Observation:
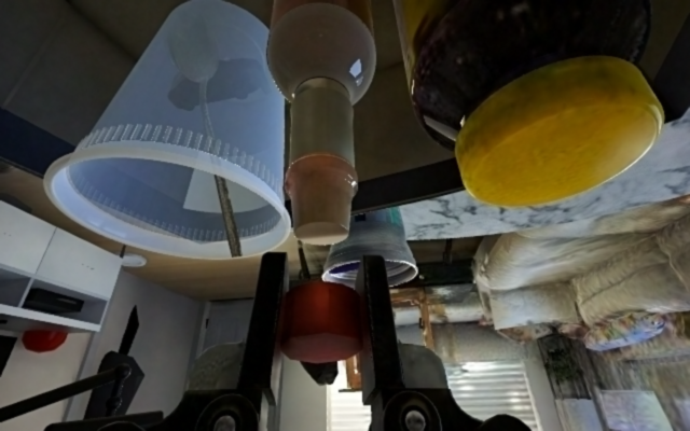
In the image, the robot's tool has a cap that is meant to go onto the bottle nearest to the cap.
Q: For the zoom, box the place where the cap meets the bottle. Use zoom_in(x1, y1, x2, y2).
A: zoom_in(190, 180, 400, 390)
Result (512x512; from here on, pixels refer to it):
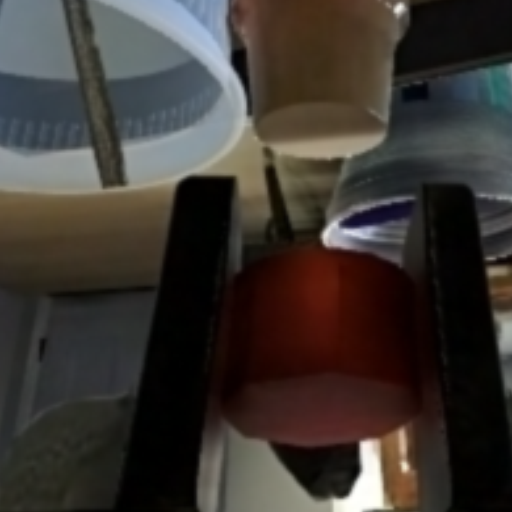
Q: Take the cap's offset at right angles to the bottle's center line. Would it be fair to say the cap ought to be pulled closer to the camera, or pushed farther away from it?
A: pulled
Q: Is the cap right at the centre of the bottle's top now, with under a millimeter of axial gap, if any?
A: no
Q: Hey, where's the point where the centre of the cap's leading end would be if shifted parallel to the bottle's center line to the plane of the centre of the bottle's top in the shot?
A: [323, 147]
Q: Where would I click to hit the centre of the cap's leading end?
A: [321, 296]
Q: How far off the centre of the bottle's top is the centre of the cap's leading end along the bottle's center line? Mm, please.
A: 20.9 mm
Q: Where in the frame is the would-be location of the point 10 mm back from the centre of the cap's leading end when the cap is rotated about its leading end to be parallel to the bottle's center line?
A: [321, 379]
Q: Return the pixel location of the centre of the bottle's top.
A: [320, 133]
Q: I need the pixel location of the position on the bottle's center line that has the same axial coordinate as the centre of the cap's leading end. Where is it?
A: [319, 287]
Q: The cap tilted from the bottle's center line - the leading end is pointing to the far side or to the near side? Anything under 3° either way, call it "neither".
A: far side
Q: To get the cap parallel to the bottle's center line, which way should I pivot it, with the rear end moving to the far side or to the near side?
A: far side
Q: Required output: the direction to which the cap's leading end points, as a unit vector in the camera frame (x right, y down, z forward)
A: [-0.04, -0.74, 0.67]
